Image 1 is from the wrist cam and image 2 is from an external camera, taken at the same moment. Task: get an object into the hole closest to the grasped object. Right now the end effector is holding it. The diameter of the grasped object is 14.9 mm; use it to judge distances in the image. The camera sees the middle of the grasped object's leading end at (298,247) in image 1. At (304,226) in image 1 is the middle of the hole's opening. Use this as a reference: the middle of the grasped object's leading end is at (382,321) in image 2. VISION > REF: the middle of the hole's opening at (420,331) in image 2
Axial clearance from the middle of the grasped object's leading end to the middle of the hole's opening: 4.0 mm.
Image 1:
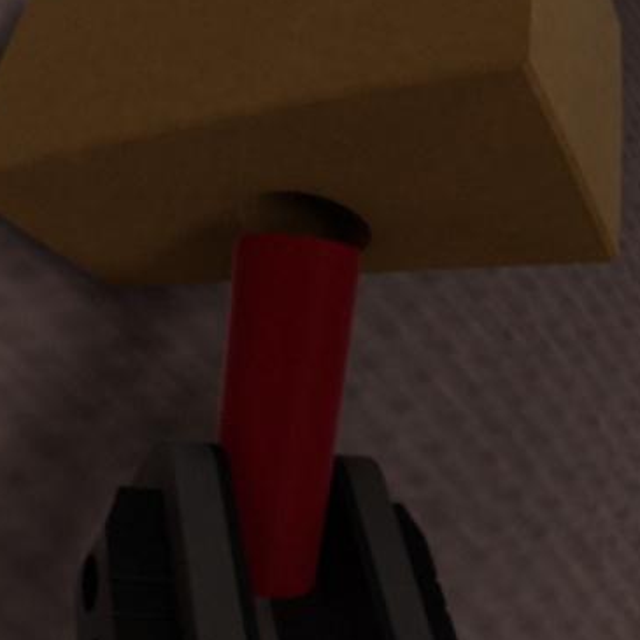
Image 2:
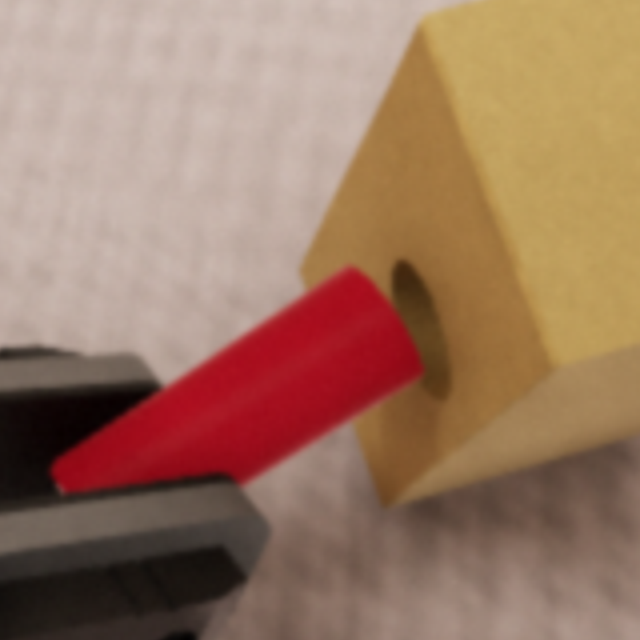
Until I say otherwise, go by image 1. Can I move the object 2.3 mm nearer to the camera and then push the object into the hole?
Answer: Not yet. That move goes the wrong way. Swing the object's back end 6 degrees to the left and 15 degrees nearer to the camera, pivoting on its leading end. Move the object 2.3 mm further from the camera. Then push it straight in.
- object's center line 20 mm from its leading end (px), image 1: (279,415)
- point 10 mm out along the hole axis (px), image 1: (288,300)
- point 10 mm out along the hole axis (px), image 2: (335,355)
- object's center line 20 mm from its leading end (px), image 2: (233,417)
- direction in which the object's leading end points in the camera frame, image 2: [0.84, -0.53, 0.08]
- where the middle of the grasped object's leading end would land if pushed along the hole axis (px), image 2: (416,312)
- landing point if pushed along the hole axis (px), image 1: (305,217)
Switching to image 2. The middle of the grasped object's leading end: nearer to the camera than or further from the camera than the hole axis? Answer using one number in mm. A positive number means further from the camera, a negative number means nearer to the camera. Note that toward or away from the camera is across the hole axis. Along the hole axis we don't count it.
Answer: -0.8
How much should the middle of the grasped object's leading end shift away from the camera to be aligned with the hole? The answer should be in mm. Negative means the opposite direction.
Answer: +0.8
